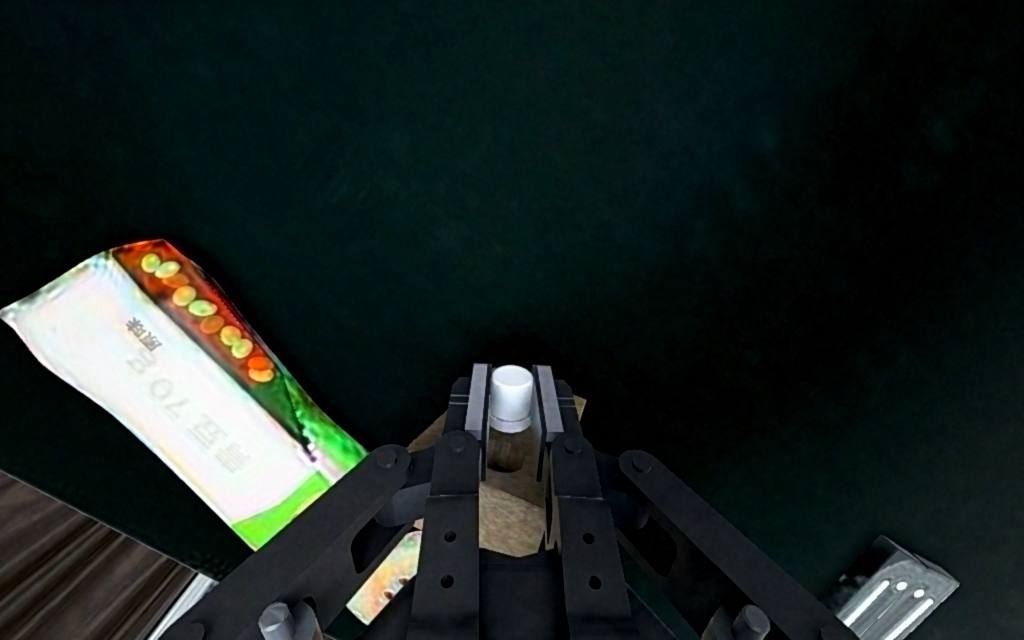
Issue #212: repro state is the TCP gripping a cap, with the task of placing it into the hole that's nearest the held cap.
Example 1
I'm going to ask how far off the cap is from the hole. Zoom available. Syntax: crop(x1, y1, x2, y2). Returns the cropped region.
crop(420, 340, 600, 520)
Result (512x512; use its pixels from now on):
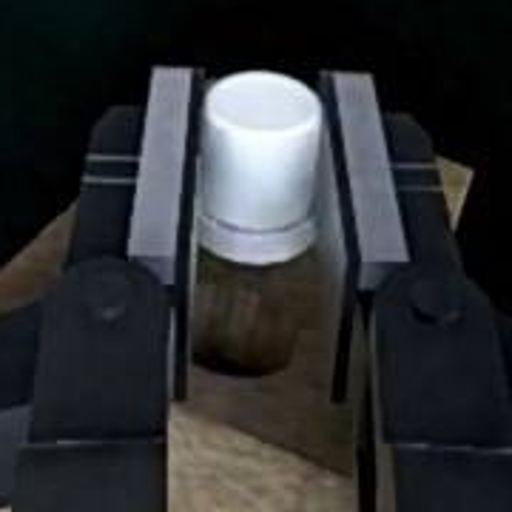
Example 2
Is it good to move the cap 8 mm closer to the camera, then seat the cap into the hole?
Not yet. Swing the cap's rear end 8 degrees right and 11 degrees farther from the camera, pivoting on its leading end. Then make that move, and guide it straight in.
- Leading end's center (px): (253, 218)
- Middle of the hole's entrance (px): (226, 327)
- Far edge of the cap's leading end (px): (262, 177)
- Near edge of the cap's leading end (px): (242, 264)
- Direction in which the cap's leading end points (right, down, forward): [-0.07, 0.90, 0.44]
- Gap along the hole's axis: 12 mm
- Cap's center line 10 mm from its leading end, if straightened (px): (270, 153)
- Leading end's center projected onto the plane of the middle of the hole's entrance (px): (232, 295)
